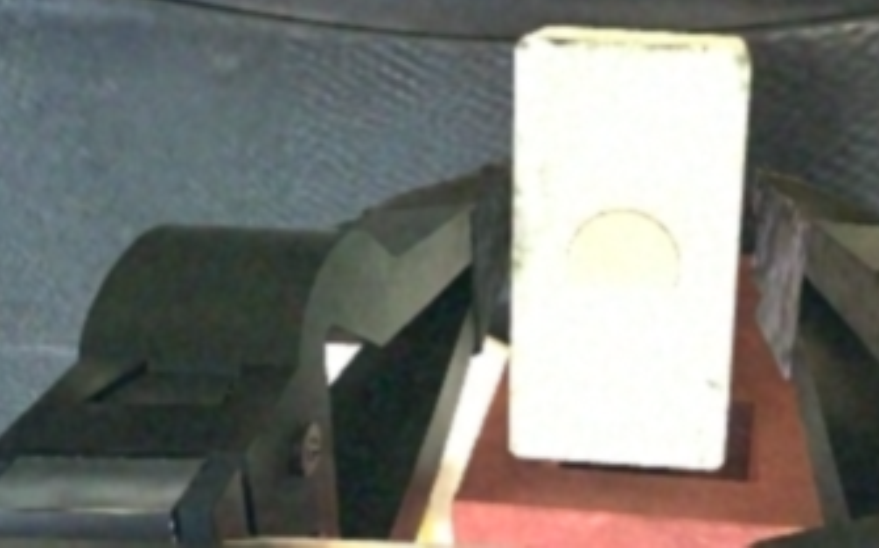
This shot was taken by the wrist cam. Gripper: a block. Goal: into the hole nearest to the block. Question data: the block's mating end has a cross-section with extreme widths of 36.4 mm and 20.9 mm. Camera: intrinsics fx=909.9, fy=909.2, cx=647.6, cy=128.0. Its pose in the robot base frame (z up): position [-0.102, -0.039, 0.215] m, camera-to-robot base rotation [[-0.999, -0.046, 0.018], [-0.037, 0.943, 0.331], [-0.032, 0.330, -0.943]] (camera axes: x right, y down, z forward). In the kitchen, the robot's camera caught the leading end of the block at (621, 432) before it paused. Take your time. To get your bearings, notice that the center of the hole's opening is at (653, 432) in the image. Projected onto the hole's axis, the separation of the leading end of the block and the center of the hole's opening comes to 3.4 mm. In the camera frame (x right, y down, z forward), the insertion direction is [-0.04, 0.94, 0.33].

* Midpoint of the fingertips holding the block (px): (631, 200)
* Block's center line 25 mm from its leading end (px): (625, 299)
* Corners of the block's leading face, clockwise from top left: (532, 398), (722, 410), (723, 472), (508, 458)
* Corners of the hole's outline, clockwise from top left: (560, 388), (754, 402), (760, 483), (539, 465)
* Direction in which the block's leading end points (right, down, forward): [-0.03, 0.98, 0.19]
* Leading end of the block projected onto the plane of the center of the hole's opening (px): (620, 448)
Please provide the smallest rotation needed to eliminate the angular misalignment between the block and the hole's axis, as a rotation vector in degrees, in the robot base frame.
[-8, 0, -1]
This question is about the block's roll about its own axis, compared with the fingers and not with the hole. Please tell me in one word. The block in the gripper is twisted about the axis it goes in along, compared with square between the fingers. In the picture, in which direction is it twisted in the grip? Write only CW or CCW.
CW
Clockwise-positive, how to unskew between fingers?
-4°
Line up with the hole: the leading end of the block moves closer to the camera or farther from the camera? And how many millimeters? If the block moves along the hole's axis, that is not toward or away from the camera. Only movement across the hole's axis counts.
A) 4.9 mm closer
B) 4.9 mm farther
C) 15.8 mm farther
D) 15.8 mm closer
B
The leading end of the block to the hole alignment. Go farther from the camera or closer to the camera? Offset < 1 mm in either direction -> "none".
Farther
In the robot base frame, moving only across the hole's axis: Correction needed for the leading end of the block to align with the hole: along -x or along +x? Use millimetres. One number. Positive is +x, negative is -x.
-5.6
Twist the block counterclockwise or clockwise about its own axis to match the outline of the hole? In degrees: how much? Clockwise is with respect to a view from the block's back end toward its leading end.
0°
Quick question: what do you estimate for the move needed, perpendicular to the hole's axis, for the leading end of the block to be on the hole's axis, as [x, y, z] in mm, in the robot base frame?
[-5.6, 0.0, -5.0]
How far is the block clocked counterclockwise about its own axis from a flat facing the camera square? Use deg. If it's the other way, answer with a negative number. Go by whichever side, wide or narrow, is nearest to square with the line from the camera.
-5
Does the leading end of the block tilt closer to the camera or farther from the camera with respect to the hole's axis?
Closer
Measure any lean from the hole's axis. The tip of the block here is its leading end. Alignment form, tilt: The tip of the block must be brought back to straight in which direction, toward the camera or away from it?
The tip must be brought back 8° away from the camera.
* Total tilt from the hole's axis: 8°
